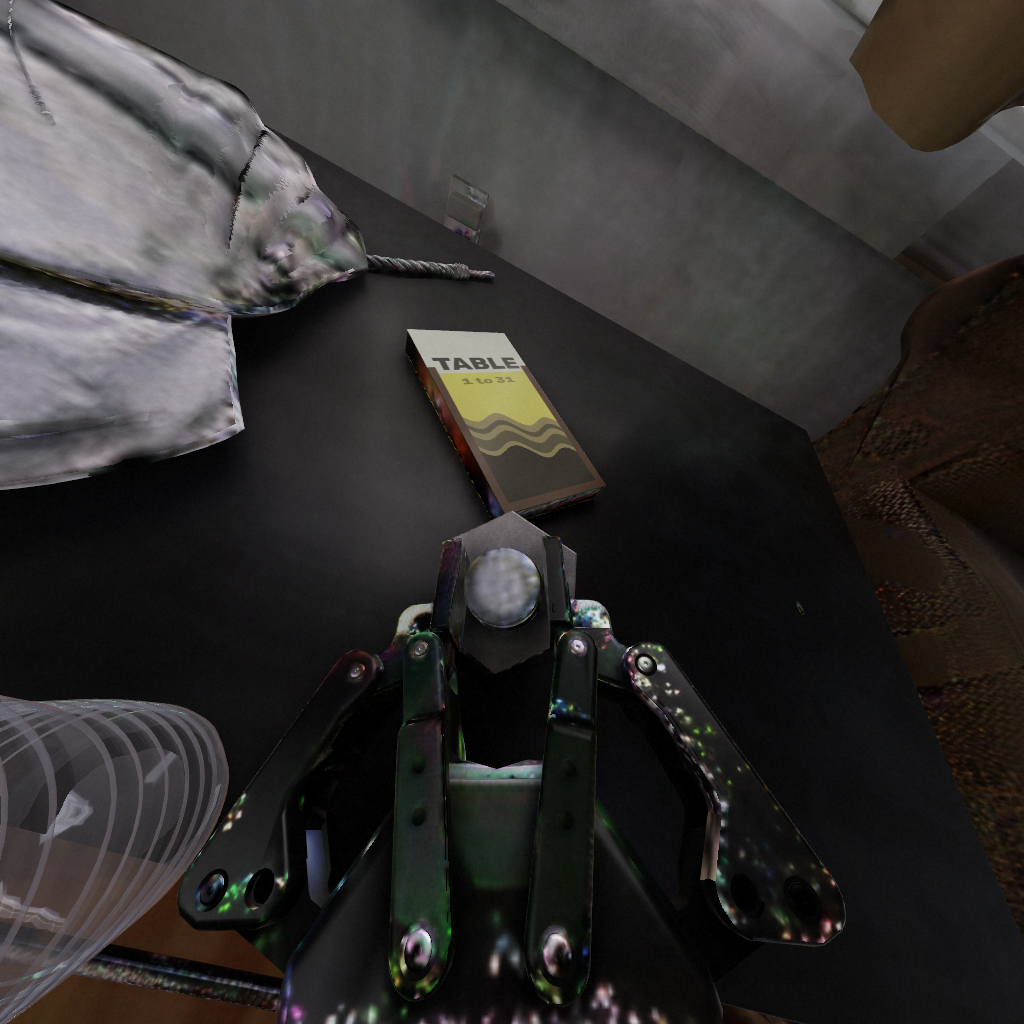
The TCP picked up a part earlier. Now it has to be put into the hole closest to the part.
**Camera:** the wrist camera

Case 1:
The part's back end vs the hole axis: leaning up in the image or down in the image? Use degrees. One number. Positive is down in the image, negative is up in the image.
-3.6
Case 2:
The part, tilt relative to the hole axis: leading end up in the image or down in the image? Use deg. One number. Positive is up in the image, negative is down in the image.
-3.6
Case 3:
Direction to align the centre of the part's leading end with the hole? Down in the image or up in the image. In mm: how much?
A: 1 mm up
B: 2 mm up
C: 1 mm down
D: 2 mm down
B
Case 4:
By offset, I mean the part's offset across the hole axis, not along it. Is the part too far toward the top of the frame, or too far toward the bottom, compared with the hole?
Too far toward the bottom
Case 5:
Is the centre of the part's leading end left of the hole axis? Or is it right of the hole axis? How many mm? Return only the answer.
Right, 1 mm
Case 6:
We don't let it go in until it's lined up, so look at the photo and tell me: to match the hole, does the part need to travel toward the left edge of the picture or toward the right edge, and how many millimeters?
Toward the left edge, 1 mm
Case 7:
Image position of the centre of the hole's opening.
(503, 587)
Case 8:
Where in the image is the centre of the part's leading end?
(505, 591)
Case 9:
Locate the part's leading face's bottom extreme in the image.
(504, 631)
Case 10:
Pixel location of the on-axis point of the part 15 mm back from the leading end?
(501, 586)
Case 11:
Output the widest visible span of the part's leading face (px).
77 px
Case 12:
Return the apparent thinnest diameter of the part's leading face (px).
74 px
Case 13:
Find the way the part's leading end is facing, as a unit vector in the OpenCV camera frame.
[0.07, 0.35, 0.93]
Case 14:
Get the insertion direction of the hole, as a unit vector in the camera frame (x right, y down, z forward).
[0.10, 0.29, 0.95]
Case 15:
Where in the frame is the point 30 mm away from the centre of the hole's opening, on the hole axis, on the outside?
(493, 580)
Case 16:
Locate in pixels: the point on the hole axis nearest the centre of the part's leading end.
(502, 587)
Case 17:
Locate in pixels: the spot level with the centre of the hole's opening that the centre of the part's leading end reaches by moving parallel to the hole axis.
(506, 592)
